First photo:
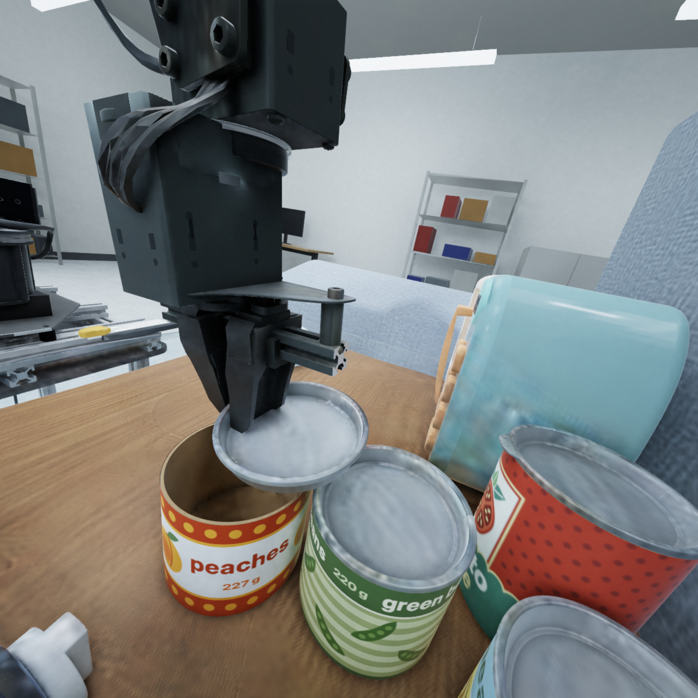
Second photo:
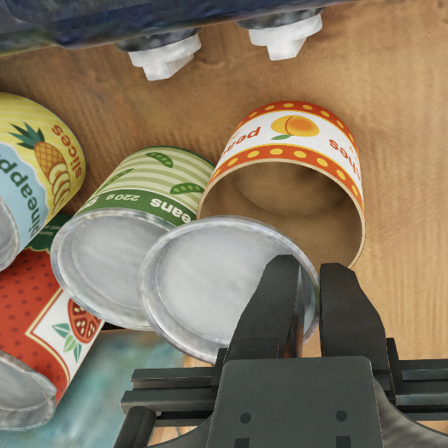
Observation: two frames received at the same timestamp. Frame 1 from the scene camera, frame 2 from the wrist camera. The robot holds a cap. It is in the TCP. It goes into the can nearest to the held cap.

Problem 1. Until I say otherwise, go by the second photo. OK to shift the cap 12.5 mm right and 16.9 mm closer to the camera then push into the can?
Not yet. Tilt the cap's back end 6° farther from the camera, pivoting on its leading end. Then make that move, and slide it straight in.
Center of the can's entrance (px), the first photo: (244, 459)
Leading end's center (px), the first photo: (294, 435)
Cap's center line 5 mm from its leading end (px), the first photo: (294, 427)
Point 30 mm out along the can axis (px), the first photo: (248, 403)
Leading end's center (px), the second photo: (233, 283)
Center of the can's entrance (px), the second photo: (280, 231)
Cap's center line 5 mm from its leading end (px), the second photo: (231, 292)
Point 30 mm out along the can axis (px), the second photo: (269, 291)
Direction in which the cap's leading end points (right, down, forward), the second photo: [0.06, -0.40, 0.92]
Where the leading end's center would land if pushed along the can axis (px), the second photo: (241, 255)
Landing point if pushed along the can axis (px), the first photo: (290, 461)
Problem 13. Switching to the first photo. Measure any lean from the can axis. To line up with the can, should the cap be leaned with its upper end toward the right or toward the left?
Its upper end should be leaned toward the right.
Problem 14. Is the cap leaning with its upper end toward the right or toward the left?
Its upper end is leaning toward the left.
